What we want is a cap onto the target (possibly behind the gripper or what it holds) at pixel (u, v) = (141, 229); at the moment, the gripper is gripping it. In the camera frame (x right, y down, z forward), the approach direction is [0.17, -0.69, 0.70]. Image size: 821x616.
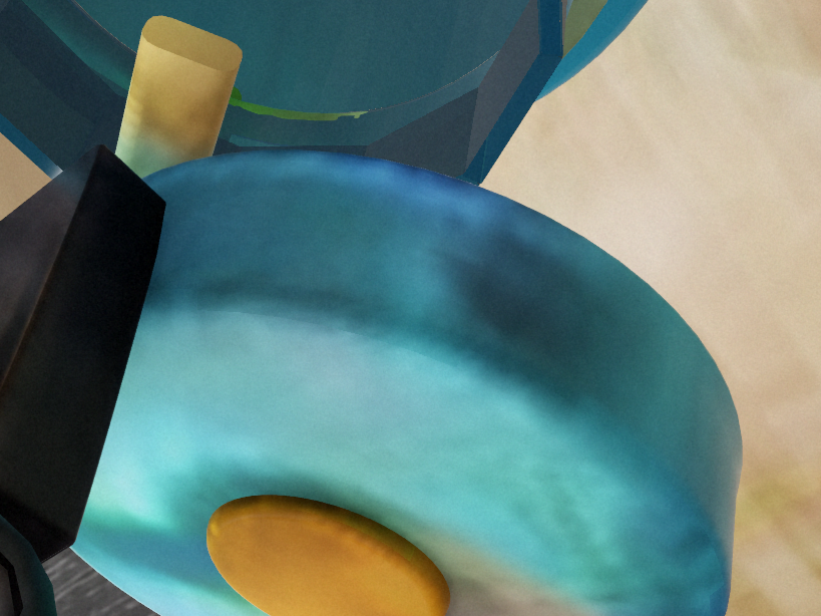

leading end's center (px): (381, 408)
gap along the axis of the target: 8.9 mm
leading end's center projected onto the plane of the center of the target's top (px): (393, 344)
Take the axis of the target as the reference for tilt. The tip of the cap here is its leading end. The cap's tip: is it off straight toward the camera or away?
Toward, by 5°.
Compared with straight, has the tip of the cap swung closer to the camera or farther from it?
closer
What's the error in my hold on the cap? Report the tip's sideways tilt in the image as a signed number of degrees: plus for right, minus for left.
5°
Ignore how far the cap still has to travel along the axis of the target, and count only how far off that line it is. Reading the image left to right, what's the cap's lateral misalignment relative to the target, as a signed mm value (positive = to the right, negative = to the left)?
+28.6 mm
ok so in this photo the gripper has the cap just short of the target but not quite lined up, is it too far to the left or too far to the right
too far to the right
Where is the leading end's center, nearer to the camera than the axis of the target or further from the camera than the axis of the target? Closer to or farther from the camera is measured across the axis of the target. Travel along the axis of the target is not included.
further
